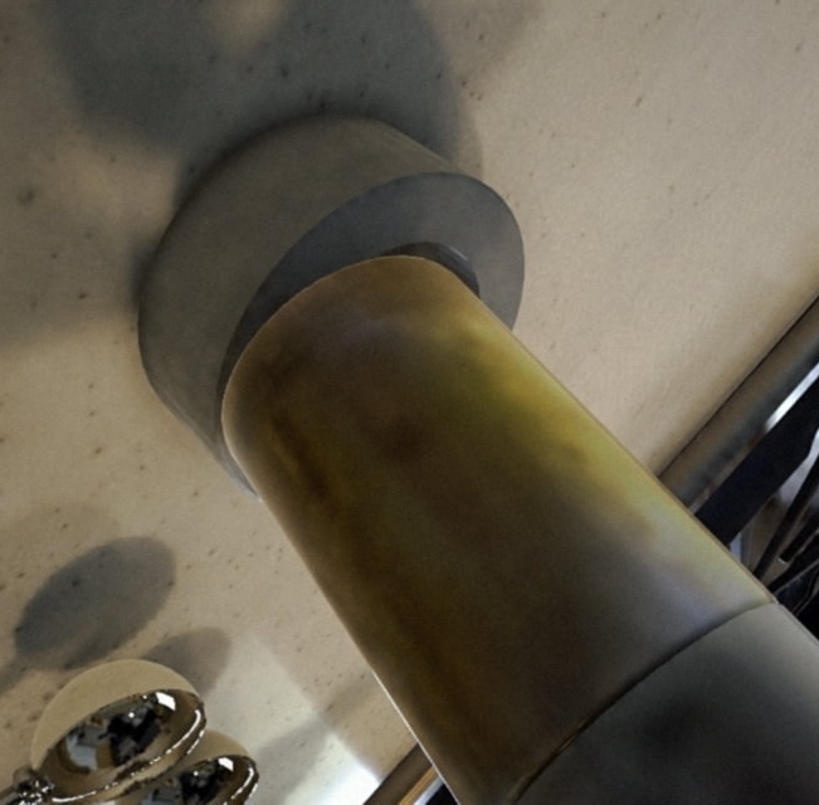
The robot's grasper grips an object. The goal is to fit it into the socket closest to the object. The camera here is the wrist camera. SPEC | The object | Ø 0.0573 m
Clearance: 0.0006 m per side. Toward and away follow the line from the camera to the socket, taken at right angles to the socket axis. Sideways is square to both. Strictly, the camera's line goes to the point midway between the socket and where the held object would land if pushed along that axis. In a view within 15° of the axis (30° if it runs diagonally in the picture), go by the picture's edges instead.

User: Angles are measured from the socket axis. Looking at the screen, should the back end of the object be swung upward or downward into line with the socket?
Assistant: upward

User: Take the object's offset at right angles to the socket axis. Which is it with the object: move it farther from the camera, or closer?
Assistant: Move it farther from the camera, 25.8 mm.

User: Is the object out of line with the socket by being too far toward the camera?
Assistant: Yes

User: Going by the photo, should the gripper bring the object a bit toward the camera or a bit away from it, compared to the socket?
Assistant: A bit away from the camera, 25.8 mm.
